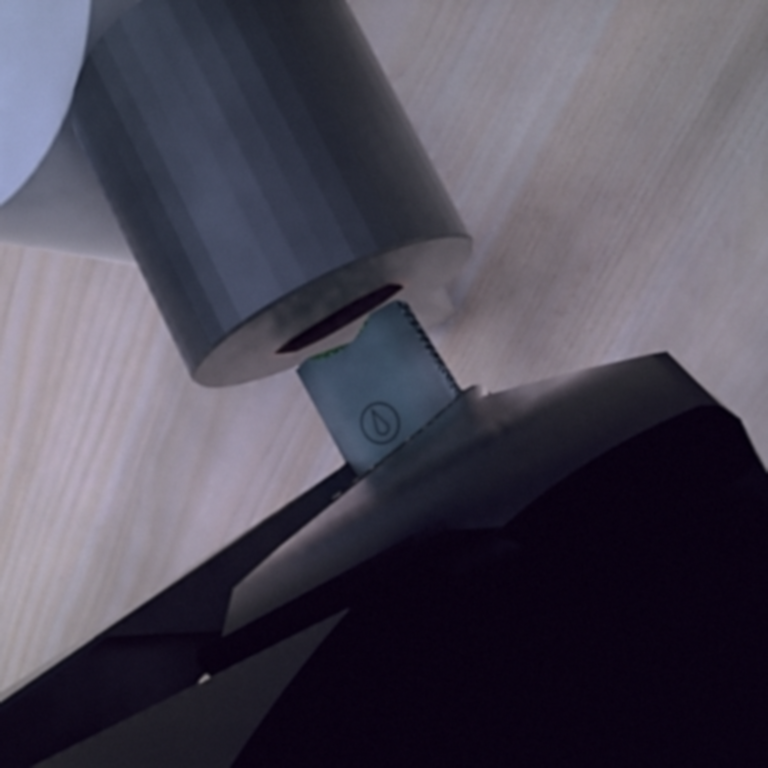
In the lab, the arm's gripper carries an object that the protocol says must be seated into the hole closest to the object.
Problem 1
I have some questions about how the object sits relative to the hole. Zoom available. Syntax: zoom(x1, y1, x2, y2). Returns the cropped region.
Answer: zoom(210, 230, 470, 490)
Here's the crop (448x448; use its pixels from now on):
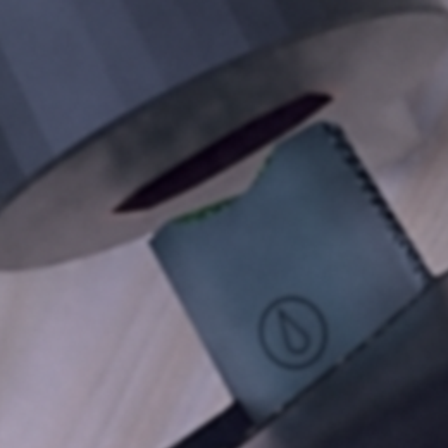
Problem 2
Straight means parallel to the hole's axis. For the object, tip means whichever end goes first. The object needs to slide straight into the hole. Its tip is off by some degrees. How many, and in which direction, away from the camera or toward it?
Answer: 4 degrees, away from the camera.
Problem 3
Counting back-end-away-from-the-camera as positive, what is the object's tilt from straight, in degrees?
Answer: -4 degrees
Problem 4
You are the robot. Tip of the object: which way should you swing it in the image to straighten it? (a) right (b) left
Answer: a
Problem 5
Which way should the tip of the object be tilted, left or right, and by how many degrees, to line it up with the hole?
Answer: Right, 3 degrees
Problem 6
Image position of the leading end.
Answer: [243, 184]
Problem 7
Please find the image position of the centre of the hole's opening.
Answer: [222, 155]
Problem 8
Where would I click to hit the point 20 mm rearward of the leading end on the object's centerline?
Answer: [337, 345]
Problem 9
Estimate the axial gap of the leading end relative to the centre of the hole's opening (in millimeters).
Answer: 3.6 mm
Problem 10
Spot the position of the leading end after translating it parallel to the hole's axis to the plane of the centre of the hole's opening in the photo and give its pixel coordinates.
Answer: [228, 154]
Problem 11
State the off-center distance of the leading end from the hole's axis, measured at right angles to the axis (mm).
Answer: 1.3 mm
